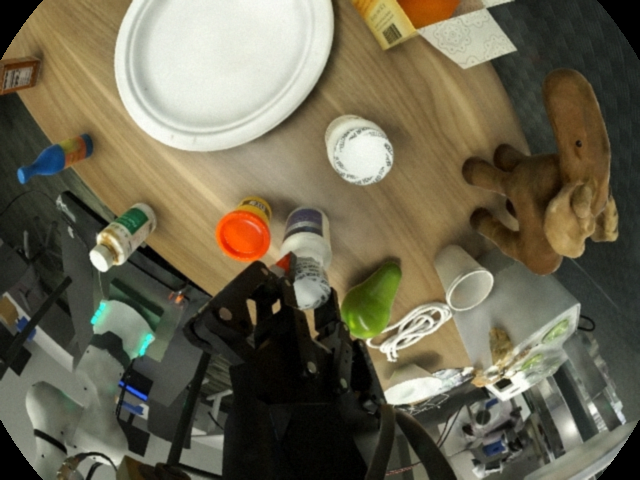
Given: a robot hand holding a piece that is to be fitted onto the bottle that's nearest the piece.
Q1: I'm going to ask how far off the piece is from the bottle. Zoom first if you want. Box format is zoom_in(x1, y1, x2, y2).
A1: zoom_in(260, 210, 360, 310)
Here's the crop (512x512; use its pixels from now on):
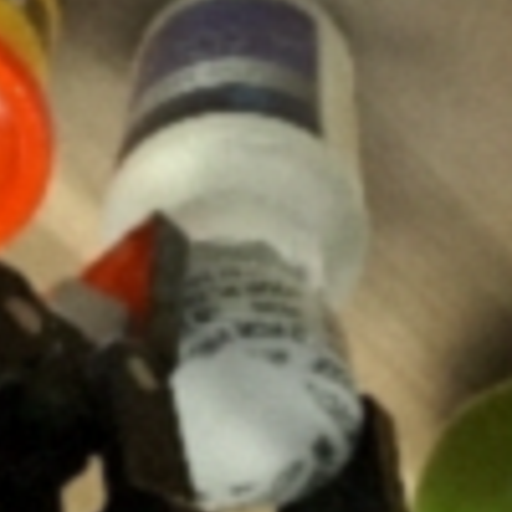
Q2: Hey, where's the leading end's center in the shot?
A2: (229,351)
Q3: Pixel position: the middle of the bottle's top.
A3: (229,317)
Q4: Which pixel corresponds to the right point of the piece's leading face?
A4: (347,357)
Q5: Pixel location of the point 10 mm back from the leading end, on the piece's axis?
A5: (227,393)
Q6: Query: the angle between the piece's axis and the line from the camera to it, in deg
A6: 40
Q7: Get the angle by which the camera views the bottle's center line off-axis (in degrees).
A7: 39
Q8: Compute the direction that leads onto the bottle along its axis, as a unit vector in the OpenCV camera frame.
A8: [-0.01, -0.52, 0.85]
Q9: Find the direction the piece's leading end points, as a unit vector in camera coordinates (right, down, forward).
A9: [-0.02, -0.51, 0.86]
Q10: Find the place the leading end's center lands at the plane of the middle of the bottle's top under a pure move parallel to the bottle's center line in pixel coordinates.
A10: (229,341)
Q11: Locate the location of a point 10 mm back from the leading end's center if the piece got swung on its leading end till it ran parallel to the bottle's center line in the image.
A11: (226,393)
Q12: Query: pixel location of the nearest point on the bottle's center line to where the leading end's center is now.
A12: (229,327)
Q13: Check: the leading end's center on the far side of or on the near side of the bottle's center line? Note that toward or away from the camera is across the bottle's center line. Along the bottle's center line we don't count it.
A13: far side
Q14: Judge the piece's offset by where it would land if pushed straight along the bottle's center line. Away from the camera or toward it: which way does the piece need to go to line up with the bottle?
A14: toward
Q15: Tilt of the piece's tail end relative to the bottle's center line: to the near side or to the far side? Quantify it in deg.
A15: 1 degree to the near side
